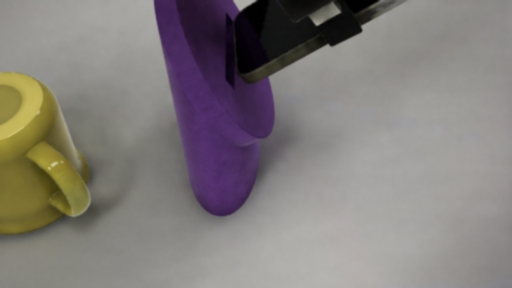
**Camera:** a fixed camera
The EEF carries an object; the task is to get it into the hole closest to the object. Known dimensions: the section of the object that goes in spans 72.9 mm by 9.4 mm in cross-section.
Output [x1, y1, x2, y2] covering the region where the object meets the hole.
[190, 0, 350, 160]
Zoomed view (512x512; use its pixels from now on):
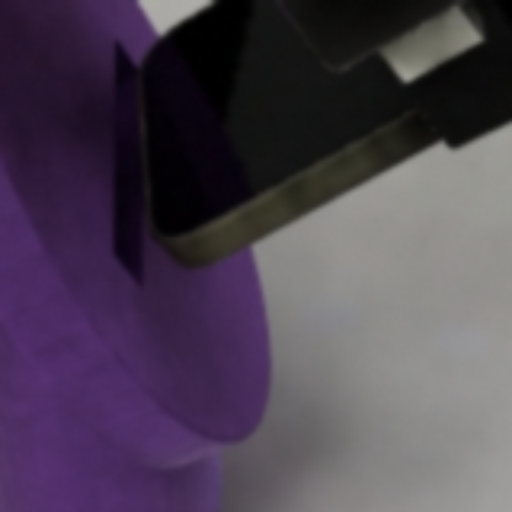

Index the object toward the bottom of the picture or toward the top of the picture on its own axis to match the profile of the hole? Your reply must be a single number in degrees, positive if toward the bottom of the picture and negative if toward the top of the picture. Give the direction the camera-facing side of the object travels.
-1

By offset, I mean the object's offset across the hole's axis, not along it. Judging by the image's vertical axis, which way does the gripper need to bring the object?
Up

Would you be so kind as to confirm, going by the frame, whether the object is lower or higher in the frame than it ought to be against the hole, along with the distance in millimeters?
Lower, 3 mm

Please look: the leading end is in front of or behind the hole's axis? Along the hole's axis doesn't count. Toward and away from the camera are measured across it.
In front

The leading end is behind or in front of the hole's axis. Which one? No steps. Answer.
In front

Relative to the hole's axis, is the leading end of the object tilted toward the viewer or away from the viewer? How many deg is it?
Away, 1°

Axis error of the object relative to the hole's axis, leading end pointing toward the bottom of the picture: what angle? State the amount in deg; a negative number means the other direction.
4

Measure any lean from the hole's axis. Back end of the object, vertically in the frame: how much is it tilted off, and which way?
4°, up

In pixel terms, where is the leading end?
(151, 163)

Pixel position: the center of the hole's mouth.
(128, 157)

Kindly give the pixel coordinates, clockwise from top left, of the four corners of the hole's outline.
(115, 37), (141, 73), (142, 290), (113, 253)

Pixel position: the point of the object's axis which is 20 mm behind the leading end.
(229, 118)

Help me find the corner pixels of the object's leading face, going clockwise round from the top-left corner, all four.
(133, 66), (157, 93), (171, 269), (145, 241)

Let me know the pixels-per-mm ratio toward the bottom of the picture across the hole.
4.7

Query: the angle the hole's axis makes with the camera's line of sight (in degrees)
71°

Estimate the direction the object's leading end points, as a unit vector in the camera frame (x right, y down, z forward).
[-0.83, 0.42, 0.36]

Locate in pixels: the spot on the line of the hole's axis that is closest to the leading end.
(150, 146)

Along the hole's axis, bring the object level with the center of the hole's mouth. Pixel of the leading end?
(129, 173)
